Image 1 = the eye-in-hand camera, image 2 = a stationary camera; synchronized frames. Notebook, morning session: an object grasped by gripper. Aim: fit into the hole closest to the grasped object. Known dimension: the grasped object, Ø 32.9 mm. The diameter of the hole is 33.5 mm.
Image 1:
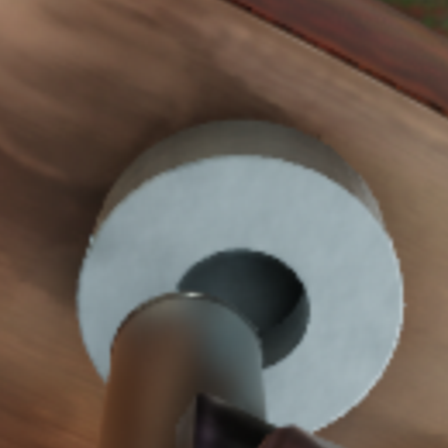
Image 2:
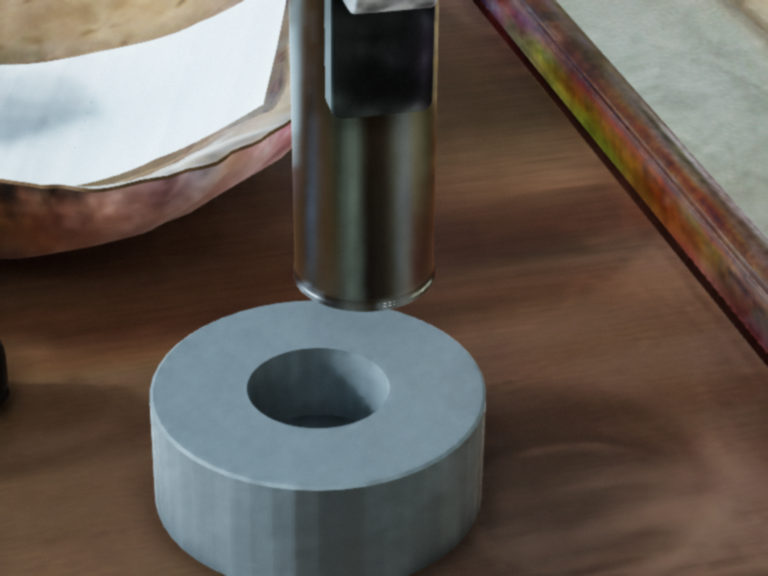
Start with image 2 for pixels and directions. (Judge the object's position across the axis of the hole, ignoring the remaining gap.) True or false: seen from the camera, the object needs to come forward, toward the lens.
True
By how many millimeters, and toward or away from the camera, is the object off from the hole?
5 mm away from the camera.
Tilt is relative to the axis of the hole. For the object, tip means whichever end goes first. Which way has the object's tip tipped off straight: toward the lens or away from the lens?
Away from the lens, by 2°.
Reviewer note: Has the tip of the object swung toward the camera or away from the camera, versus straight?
The tip has swung 2° away from the camera.
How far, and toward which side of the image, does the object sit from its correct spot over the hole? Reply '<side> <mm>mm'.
right 11mm
